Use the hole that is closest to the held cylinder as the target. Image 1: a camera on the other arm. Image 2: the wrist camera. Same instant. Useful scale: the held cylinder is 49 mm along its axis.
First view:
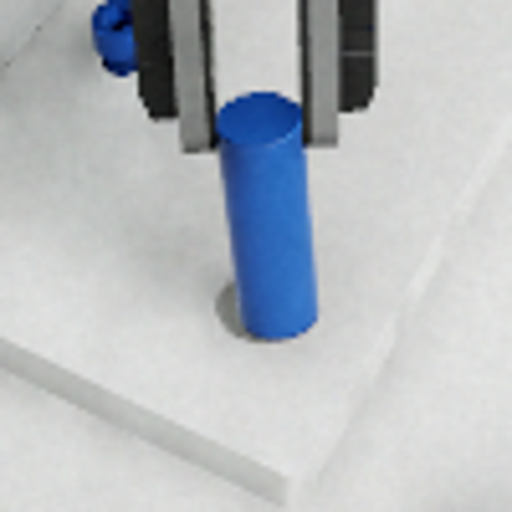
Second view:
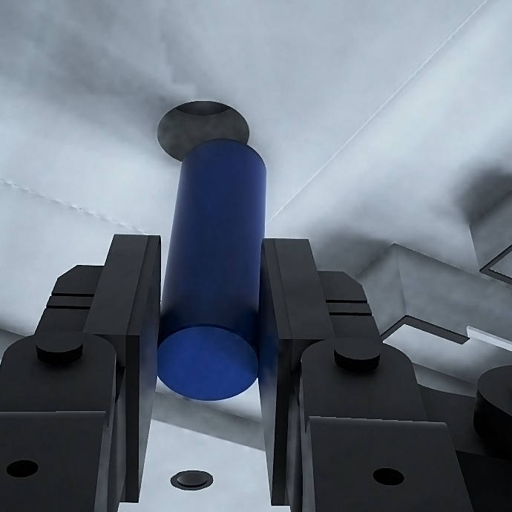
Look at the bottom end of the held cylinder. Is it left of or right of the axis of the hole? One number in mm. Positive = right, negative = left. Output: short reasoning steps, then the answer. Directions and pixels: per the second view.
Leading end at (223,172), hole at (203,134)
Gap along the axis ≈ 4.9 mm
Pushed straight in, it lands at (223,153)
Its miss has a component of 19.5 px right
Scale that way ≈ 5.34 px/mm
Offset = 19.5 / 5.34 = 3.7 mm
So: 3.7

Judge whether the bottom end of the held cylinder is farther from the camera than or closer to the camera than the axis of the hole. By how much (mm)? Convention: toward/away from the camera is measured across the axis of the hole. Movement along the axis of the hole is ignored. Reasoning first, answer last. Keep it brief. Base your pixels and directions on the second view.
The second view: leading end at (223,172), hole at (203,134)
The first view: leading end at (279,313), hole at (259,306)
Let g be the gap along the axis, d the offset away from the second view's camera, and s the offset to the right in the second view
s ≈ 3.6 mm
In the second view it looks 7.1 mm out along the axis: 0.71 g + 0.7 d - 0.01 s = 7.1
In the first view it looks -1.4 mm out along the axis: 0.55 g - 0.83 d + 0.05 s = -1.4
Solving: g = 4.9 mm, d = 5.2 mm
So: Farther, 5.2 mm

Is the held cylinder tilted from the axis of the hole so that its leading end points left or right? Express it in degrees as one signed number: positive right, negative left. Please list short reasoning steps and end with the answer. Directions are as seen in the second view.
Leading end at (223,172)
30 mm back along its center line: (214,279)
If it were straight, that would be at (227,305)
The difference has a component of 13.1 px left
At about 6.08 px/mm, that's 13.1 / 6.08 = 2.2 mm
Its tail end leans asin(2.2 / 30) = 4° that way, so its leading end points right
So: 4

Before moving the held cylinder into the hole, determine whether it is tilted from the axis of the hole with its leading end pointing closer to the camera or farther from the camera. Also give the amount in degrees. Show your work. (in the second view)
Leading end at (223,172)
30 mm back along its center line: (214,279)
If it were straight, that would be at (227,305)
The difference has a component of 22.3 px closer to the camera
At about 3.63 px/mm, that's 22.3 / 3.63 = 6.1 mm
Its tail end leans asin(6.1 / 30) = 12° that way, so its leading end points farther from the camera
So: Farther, 12°
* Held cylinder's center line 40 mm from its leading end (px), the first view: (262,157)
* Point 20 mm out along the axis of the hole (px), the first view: (259,248)
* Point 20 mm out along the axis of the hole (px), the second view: (204,216)
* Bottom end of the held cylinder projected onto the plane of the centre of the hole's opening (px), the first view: (279,327)

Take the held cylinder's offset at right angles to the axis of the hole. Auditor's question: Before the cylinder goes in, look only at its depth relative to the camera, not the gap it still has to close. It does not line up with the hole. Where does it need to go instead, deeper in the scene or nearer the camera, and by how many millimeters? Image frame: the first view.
Deeper in the scene, 4.9 mm
